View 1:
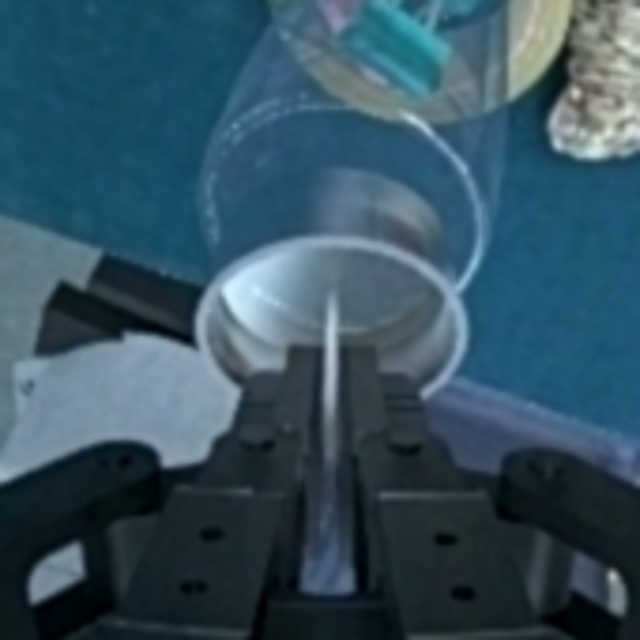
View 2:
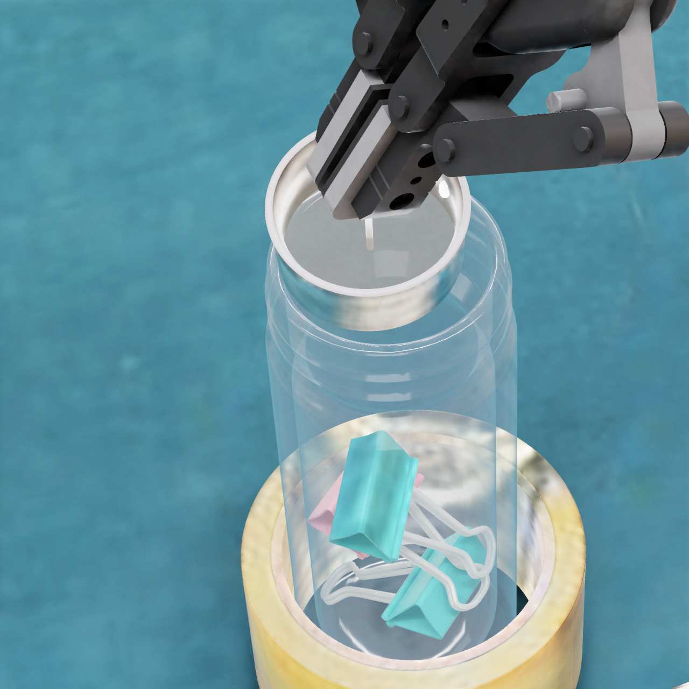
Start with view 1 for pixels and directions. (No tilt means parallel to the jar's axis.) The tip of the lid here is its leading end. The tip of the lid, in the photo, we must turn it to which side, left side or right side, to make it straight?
right

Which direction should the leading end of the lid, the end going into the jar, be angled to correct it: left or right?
right

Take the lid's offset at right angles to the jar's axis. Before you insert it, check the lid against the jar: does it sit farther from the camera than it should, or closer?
Farther

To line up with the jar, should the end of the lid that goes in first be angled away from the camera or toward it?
away
